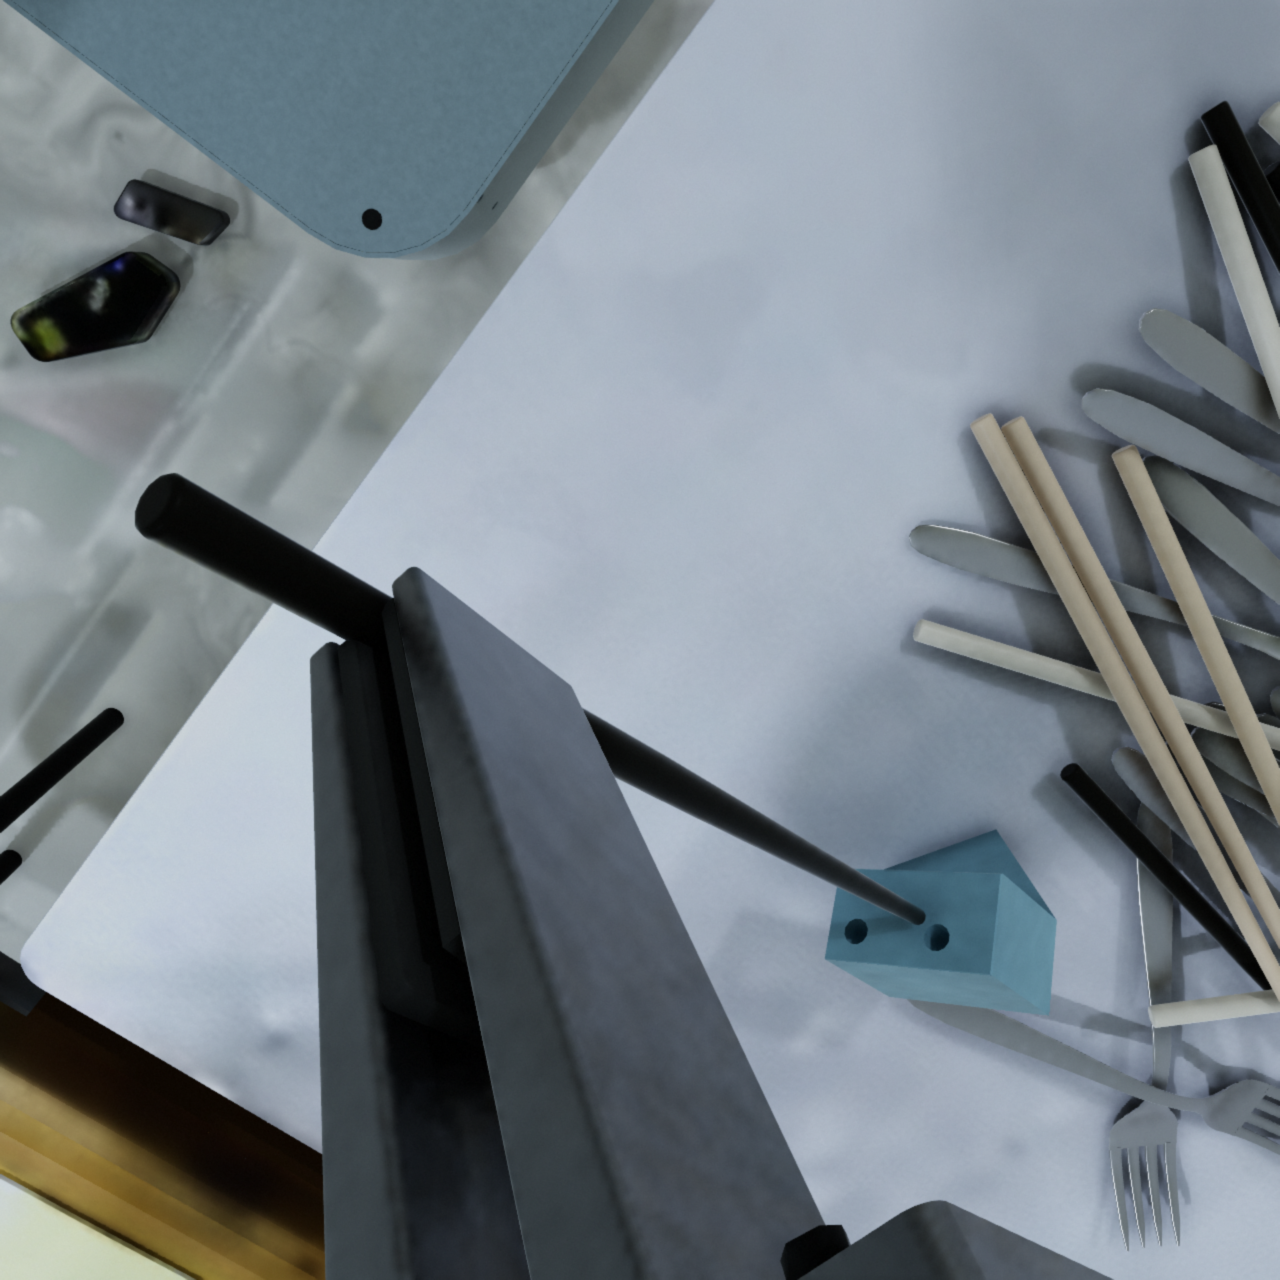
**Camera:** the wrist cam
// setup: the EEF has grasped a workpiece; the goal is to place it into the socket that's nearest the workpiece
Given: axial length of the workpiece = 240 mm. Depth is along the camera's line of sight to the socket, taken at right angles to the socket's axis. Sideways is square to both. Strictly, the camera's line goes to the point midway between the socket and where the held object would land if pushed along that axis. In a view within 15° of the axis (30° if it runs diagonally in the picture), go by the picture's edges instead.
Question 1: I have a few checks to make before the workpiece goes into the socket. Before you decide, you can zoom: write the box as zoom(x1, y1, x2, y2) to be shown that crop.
zoom(850, 870, 970, 990)
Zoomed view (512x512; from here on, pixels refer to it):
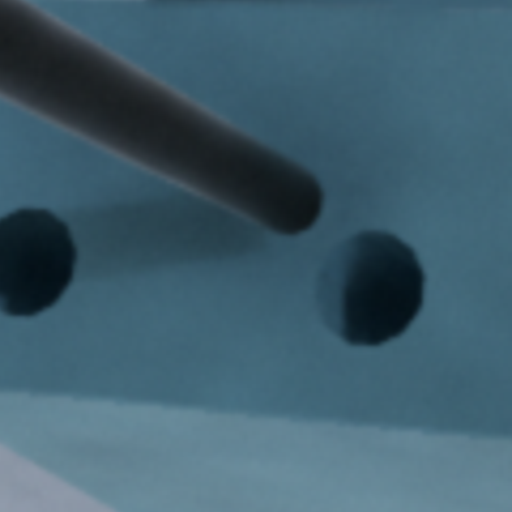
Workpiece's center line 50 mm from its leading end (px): (5, 45)
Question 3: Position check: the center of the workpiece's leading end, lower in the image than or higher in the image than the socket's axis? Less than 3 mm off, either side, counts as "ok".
ok
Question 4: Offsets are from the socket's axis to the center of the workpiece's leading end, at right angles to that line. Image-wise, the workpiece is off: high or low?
High
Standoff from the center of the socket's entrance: 3 mm
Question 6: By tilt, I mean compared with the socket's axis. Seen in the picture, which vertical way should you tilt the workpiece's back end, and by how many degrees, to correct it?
Up, 3°
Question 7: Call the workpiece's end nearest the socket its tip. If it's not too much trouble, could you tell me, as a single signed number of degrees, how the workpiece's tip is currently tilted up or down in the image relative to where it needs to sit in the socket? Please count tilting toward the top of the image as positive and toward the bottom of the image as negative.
+3°
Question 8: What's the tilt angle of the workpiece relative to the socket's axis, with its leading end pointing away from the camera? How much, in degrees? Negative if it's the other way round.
11
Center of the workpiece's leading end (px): (292, 201)
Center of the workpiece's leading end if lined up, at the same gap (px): (347, 272)
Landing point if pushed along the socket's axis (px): (313, 216)
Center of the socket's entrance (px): (369, 288)
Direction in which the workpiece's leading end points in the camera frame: [0.51, 0.37, 0.77]
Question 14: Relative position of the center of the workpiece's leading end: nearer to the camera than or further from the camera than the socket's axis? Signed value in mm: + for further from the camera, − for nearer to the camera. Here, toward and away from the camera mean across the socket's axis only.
6
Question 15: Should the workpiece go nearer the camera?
Yes
